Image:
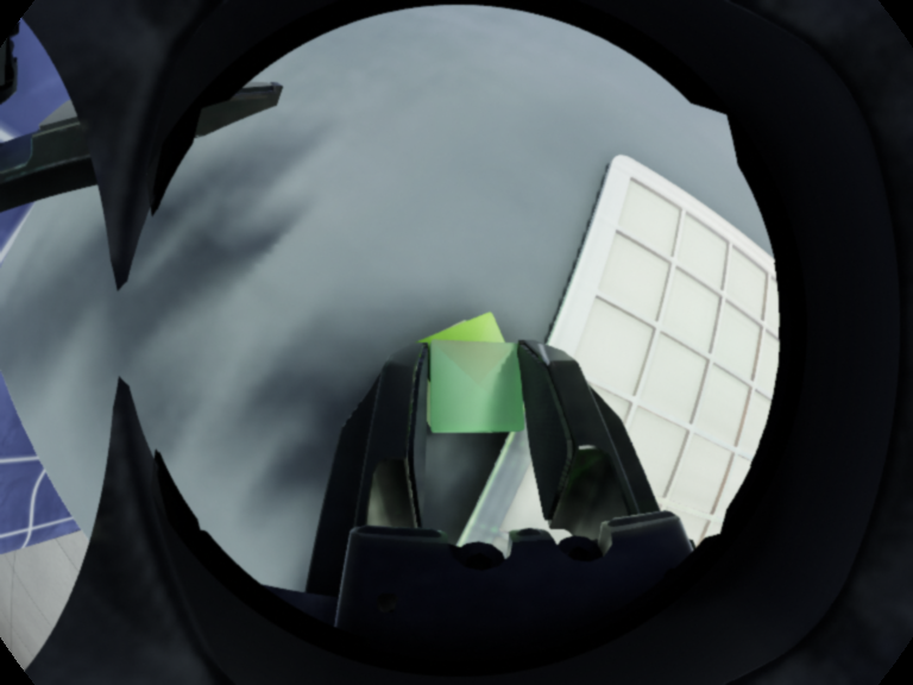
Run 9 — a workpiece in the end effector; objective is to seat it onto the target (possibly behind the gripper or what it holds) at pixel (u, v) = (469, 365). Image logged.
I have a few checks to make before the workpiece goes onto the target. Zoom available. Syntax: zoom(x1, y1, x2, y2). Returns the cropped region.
zoom(330, 210, 630, 510)
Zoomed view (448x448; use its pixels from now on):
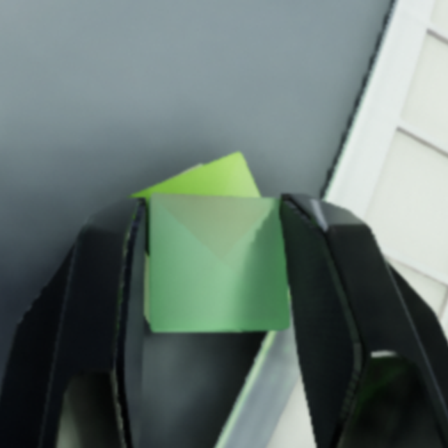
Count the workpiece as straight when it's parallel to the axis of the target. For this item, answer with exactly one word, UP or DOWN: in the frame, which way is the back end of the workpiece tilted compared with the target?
UP
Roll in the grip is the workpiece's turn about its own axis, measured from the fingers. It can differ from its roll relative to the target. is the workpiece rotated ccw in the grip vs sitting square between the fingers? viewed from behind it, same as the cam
yes
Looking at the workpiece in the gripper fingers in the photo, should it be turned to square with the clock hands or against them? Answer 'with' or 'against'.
with
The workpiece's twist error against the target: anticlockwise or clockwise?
The twist error is clockwise.
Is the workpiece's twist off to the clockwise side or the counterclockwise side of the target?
clockwise
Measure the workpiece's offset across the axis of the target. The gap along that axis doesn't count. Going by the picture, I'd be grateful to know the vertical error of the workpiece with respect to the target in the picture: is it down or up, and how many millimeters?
Down, 6.8 mm
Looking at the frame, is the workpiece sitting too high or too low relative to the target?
Too low
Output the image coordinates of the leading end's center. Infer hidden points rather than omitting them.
(216, 264)
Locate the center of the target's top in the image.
(208, 232)
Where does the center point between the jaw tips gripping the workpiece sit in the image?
(216, 210)
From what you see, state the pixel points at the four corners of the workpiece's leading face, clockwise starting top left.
(148, 198), (275, 203), (285, 330), (149, 332)
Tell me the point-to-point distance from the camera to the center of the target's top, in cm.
11.5 cm
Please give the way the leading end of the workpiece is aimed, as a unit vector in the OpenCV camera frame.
[-0.20, 0.36, 0.91]
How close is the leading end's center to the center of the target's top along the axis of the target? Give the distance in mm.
Can't tell exactly when looking along the axis: probably 0 to 9 mm. A side view would settle it.
